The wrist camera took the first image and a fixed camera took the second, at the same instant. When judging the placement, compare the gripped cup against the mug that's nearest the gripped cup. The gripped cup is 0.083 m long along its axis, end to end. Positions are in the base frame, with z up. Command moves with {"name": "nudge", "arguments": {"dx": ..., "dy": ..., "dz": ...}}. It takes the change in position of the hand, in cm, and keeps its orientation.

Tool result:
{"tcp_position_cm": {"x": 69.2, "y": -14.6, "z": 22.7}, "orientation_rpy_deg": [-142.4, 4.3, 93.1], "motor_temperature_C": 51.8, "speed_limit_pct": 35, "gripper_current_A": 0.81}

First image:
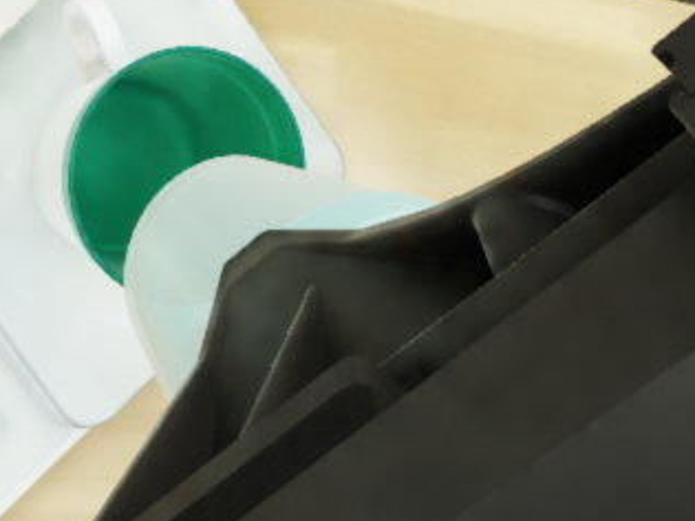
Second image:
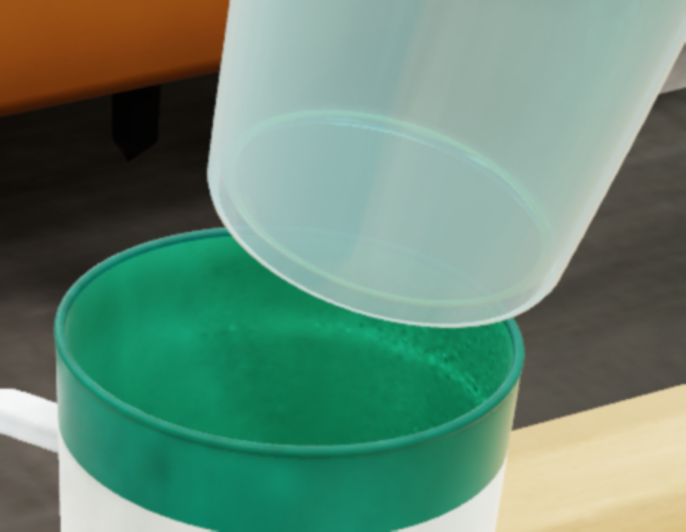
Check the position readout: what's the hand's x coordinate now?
69.2
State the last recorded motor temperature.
51.8 C
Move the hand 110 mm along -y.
{"name": "nudge", "arguments": {"dx": 0.0, "dy": -11.0, "dz": 0.0}}
